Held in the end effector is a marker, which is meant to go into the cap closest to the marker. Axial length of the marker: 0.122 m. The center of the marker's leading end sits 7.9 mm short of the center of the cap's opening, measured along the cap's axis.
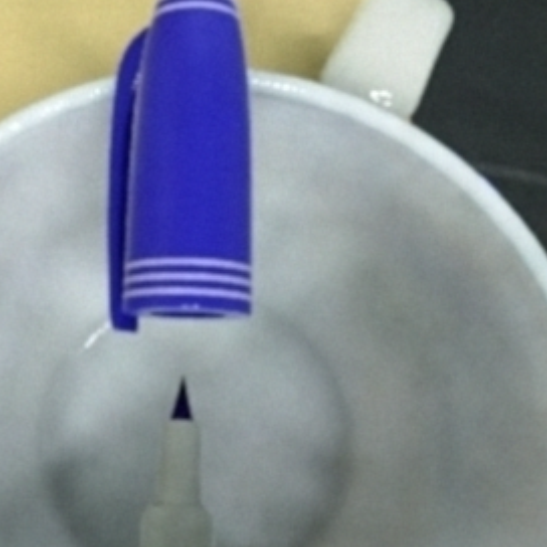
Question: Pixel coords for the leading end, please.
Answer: (183, 372)

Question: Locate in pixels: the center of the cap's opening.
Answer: (187, 314)

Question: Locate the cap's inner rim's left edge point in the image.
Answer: (148, 313)

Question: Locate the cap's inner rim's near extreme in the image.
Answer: (187, 310)

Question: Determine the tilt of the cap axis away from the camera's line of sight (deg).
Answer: 85°

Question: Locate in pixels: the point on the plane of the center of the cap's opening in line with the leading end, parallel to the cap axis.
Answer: (184, 318)

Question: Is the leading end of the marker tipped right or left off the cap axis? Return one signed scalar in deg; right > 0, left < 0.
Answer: 0

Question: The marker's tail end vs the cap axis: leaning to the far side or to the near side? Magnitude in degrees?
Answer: Near side, 16°

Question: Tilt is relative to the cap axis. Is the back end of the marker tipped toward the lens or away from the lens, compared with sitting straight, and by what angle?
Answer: Toward the lens, 16°

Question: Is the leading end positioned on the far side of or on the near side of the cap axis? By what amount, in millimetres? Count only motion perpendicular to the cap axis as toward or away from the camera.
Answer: Unclear from this view: probably between 5.0 mm to the near side and 8.0 mm to the far side. A closer look or another angle would help.

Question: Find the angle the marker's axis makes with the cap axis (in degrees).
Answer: 16°
